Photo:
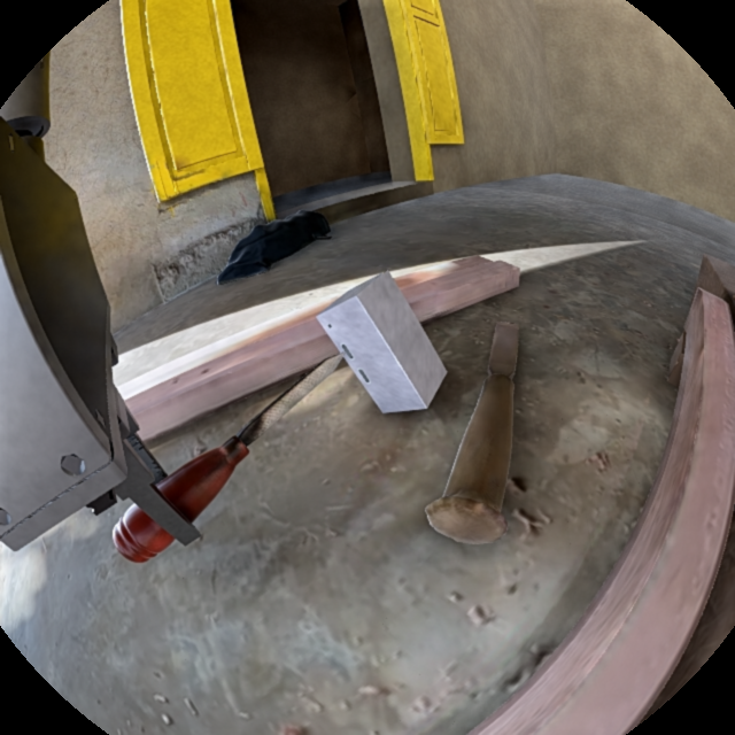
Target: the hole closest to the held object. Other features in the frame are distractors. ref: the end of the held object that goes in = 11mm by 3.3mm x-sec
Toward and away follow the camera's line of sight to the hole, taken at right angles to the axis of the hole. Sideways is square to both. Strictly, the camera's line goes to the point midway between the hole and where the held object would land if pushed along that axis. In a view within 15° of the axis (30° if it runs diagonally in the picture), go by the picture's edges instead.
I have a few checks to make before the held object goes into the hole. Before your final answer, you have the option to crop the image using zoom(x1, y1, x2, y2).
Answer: zoom(250, 310, 370, 430)
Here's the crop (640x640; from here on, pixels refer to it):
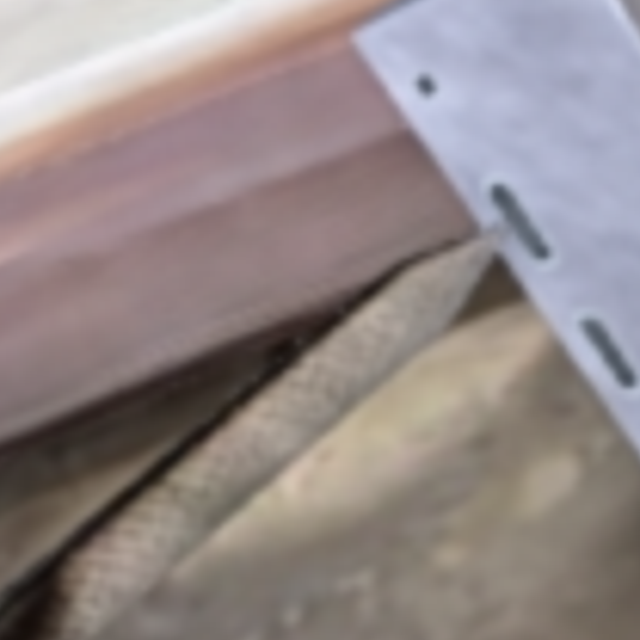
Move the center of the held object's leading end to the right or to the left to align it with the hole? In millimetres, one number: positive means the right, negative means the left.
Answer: 1
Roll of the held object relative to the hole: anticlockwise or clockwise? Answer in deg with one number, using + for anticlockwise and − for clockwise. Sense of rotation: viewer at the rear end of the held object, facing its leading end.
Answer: -15
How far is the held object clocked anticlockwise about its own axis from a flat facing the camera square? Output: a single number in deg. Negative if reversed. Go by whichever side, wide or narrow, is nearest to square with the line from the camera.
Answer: -30
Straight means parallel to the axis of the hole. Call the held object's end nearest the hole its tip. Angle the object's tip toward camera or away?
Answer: away
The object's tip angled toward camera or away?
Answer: toward
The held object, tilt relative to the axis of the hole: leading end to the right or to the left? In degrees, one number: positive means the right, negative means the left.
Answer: 6
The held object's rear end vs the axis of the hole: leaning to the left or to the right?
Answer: Left
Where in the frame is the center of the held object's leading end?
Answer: (502, 228)
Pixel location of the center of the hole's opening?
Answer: (520, 223)
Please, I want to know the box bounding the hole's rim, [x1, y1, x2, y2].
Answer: [489, 184, 550, 260]
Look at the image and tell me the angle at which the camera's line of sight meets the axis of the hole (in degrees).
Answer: 52 degrees
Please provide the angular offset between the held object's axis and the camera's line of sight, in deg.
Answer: 67 degrees
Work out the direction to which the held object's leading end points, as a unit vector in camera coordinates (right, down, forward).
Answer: [0.68, -0.61, 0.42]
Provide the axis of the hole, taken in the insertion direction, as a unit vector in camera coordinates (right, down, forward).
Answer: [0.50, -0.60, 0.63]
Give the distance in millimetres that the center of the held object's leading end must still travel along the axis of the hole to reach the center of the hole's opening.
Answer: 2 mm
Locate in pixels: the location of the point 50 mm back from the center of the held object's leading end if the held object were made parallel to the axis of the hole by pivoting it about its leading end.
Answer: (250, 491)
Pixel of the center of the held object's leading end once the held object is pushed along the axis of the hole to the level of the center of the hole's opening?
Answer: (510, 221)
